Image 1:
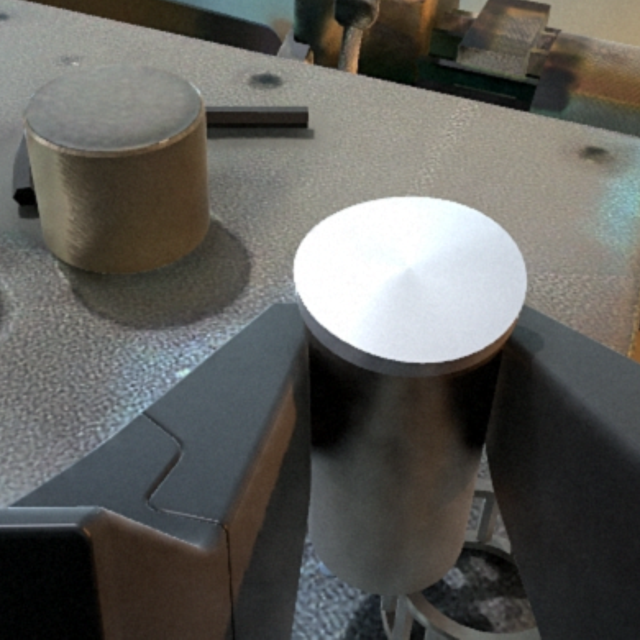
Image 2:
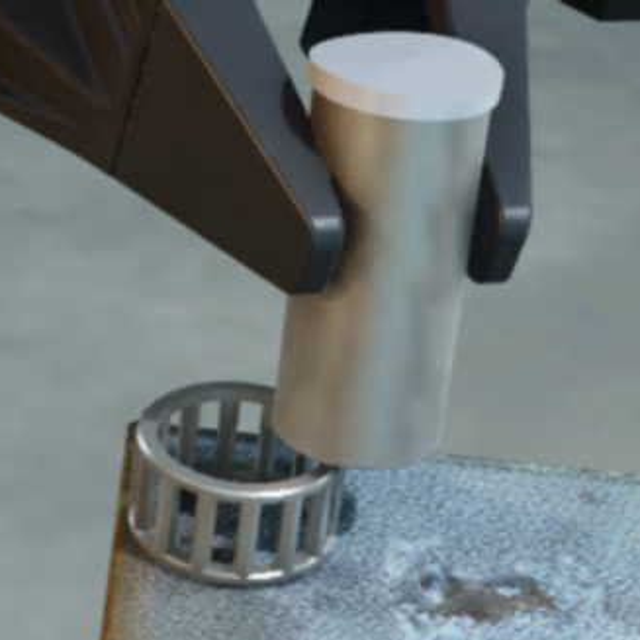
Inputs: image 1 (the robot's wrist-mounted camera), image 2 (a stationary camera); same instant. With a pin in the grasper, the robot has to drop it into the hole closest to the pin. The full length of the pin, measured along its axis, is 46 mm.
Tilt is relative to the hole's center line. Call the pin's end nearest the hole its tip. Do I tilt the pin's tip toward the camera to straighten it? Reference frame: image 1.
Yes.

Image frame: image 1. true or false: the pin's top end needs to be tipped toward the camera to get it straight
false

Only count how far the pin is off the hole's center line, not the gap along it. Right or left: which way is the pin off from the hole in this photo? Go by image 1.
It's off to the left.

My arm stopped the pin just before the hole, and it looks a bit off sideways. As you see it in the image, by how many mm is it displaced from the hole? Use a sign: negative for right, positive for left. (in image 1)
+13.1 mm
